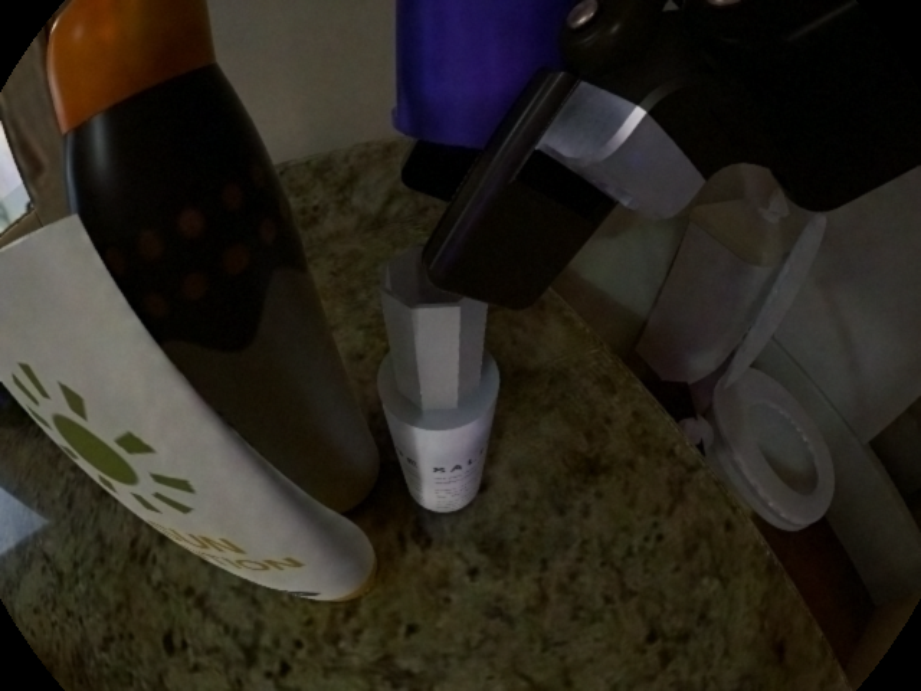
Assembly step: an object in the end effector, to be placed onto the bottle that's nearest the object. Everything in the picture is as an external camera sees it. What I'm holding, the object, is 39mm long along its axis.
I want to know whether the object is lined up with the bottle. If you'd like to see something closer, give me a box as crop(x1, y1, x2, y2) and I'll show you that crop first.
crop(160, 0, 700, 540)
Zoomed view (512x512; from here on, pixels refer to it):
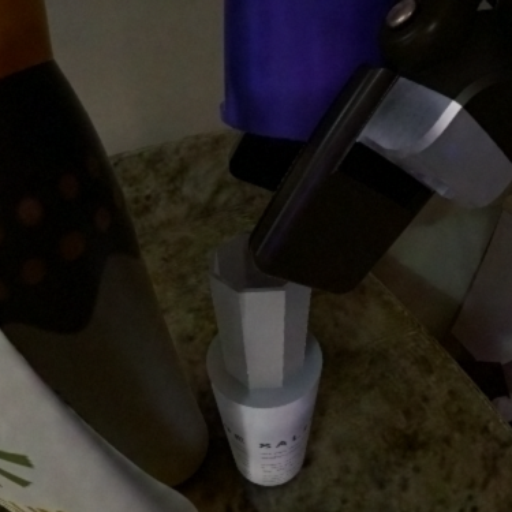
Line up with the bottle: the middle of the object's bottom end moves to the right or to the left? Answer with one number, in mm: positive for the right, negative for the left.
-10.0
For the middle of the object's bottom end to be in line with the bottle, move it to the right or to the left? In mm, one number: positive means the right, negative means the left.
-10.0
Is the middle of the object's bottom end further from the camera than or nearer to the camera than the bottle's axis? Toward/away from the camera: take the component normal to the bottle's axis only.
Further
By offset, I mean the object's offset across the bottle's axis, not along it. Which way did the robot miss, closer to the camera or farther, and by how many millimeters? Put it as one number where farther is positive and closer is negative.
+8.2 mm
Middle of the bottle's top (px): (259,257)
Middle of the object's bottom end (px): (311,116)
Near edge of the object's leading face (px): (318,143)
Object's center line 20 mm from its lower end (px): (318,17)
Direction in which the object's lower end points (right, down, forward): [-0.03, 0.65, 0.76]
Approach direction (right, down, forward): [-0.02, 0.66, 0.75]
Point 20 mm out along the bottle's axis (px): (257,173)
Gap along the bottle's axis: 29.5 mm
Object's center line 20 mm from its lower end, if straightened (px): (316,17)
